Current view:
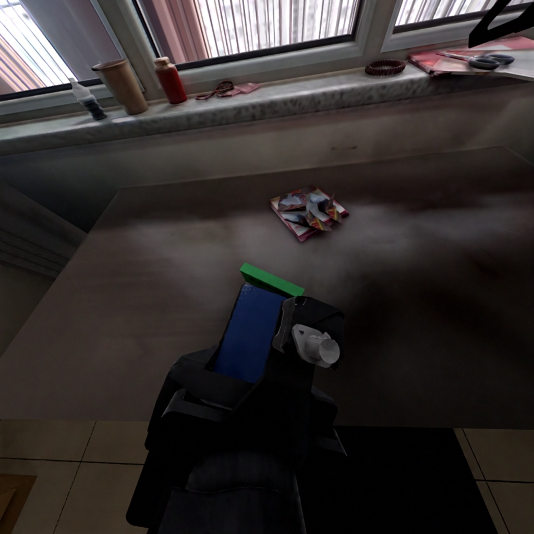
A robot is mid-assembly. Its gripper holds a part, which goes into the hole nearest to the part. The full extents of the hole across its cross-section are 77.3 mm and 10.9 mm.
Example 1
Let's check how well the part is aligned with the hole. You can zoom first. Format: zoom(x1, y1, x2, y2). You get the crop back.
zoom(180, 250, 370, 440)
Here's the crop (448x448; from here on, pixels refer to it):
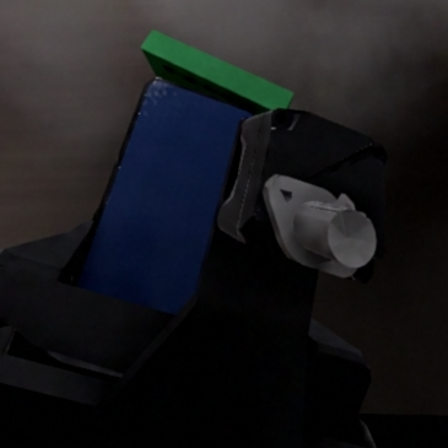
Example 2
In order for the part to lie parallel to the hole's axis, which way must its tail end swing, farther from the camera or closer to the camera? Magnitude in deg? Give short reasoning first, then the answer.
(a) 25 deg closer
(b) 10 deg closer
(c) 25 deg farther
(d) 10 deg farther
If it were straight, the part would be seen about 75° from end-on
It's seen about 65° from end-on
Its tail end leans 75 - 65 = 10° closer to the camera, so its leading end points farther from the camera
So: d
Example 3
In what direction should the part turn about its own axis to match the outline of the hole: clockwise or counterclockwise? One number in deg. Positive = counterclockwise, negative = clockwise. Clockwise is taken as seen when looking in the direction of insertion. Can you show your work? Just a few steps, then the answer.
Across its leading end, its midline runs from [155, 77] to [254, 112]
Matched to the hole, that would run from [155, 85] to [258, 105]
So it's rolled about 20° clockwise
So: 20
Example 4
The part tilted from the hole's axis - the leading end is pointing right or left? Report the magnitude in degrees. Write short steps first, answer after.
Leading end at [205, 95]
50 mm back along its center line: [183, 175]
If it were straight, that would be at [163, 168]
The difference has a component of 20.6 px right
At about 1.79 px/mm, that's 20.6 / 1.79 = 11.5 mm
Its tail end leans asin(11.5 / 50) = 13° that way, so its leading end points left
So: 13 deg left
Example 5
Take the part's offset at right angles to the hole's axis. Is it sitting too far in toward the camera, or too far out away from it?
Too far in toward the camera
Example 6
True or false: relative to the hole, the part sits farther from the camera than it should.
False
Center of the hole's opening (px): [209, 88]
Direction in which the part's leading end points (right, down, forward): [0.24, -0.81, 0.54]
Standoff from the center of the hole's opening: 11.8 mm
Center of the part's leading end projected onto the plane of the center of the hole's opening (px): [214, 79]
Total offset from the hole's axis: 23.5 mm
